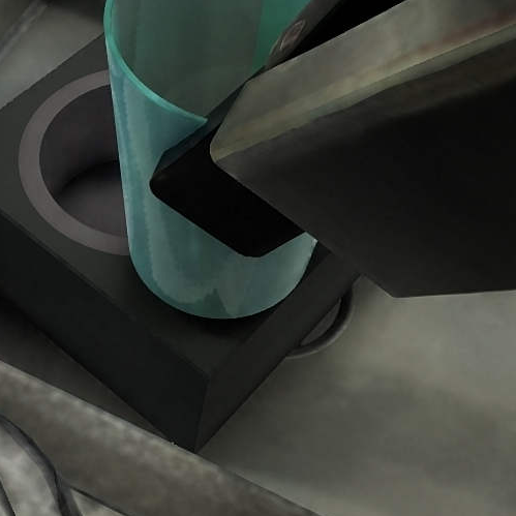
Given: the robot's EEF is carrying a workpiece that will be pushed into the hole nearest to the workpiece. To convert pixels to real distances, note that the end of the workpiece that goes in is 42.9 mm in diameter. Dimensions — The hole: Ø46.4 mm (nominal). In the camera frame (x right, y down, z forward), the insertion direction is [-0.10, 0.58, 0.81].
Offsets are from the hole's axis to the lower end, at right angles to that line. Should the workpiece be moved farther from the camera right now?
Yes
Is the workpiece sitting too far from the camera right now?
No
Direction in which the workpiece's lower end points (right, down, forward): [-0.08, 0.58, 0.81]
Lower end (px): [219, 242]
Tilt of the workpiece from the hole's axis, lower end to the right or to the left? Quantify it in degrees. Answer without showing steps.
Right, 1 degree
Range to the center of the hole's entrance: 24.5 cm
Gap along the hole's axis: 5.6 mm
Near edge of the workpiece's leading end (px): [212, 321]
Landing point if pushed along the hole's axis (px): [216, 256]
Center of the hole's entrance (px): [141, 155]
